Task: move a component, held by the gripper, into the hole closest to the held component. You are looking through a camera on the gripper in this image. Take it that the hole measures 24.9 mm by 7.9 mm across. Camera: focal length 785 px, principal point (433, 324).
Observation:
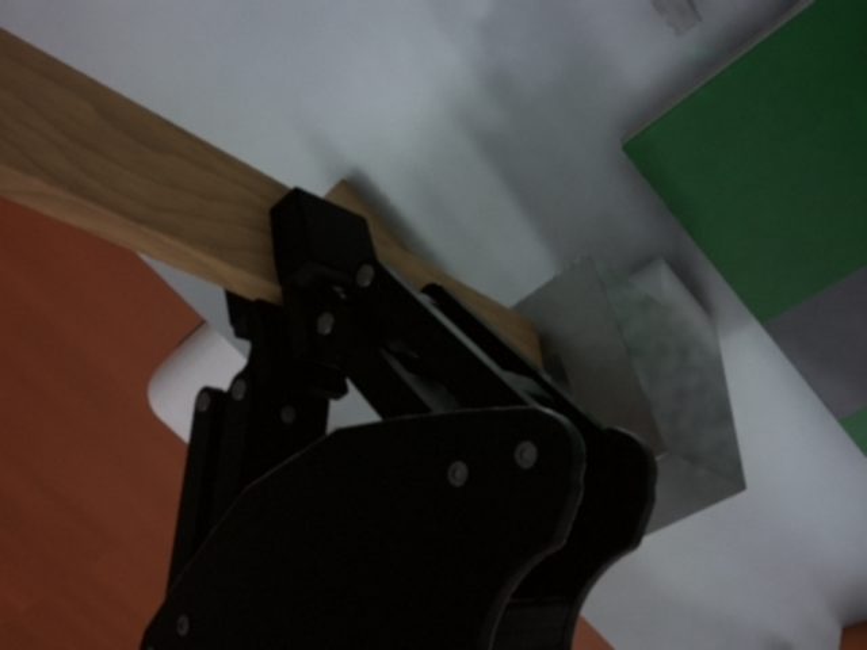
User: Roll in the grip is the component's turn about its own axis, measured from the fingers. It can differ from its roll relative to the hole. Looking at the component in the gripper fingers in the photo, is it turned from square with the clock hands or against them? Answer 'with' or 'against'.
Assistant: with
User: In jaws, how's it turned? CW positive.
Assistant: +7.2°
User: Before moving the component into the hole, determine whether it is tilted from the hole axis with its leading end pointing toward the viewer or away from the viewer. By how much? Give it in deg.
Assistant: away, 1.1°
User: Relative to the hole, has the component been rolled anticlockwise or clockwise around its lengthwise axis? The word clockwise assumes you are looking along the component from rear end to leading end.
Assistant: clockwise
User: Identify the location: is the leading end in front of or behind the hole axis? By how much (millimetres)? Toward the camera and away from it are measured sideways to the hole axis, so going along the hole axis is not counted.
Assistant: behind, 11.7 mm
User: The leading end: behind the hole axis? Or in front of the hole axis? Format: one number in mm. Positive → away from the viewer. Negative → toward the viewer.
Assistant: 11.7
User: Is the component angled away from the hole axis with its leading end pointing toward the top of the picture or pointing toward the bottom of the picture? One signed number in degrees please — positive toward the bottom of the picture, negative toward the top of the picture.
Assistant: -0.5
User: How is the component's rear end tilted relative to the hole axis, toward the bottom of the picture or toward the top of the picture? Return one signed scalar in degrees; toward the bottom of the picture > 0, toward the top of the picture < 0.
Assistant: 0.5
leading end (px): (532, 368)
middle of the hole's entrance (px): (560, 401)
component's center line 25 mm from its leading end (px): (468, 337)
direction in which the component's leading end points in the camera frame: [0.67, 0.32, 0.67]
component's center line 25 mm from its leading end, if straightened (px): (468, 335)
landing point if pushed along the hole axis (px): (535, 369)
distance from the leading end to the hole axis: 12.5 mm
